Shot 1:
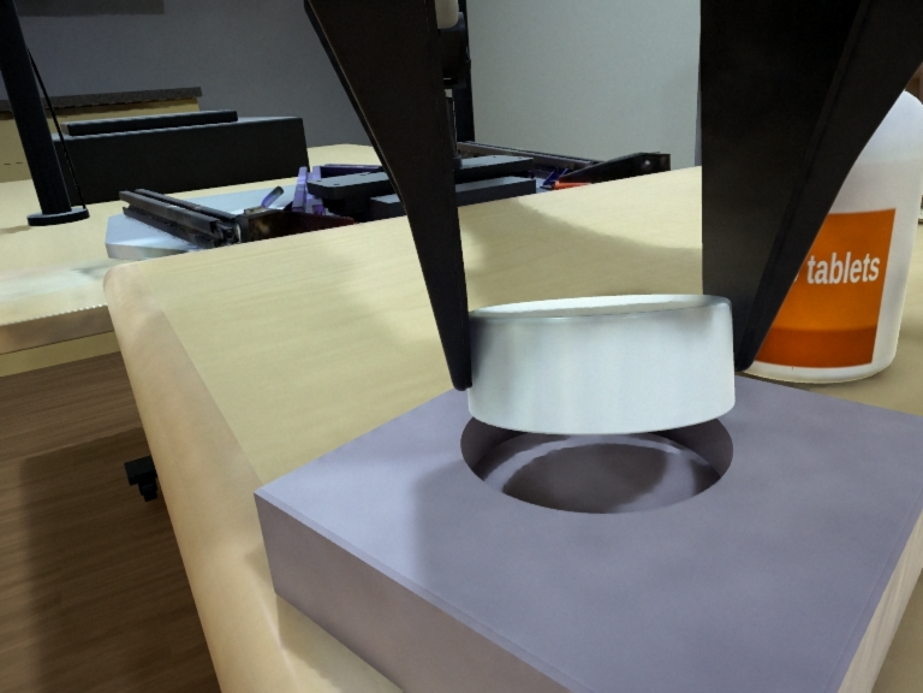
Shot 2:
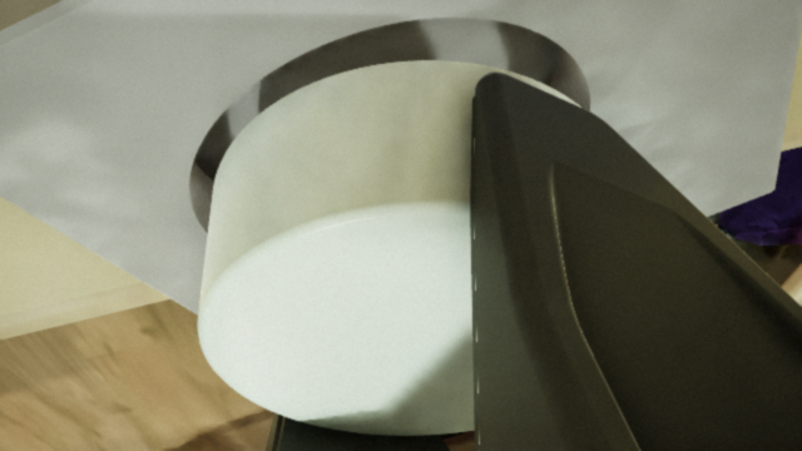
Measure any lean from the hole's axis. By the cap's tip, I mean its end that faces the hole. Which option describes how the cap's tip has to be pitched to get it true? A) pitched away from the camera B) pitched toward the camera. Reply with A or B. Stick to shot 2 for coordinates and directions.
B

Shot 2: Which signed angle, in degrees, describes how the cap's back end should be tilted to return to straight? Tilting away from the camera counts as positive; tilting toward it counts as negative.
+8.9°

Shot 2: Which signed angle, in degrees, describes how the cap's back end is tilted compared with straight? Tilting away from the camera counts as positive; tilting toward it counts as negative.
-8.9°

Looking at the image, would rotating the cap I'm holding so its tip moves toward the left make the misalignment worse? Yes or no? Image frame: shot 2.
No

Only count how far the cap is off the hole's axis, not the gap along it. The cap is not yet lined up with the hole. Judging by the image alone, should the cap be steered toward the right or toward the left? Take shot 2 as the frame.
Toward the left

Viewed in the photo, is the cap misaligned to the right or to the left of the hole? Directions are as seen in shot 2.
Right
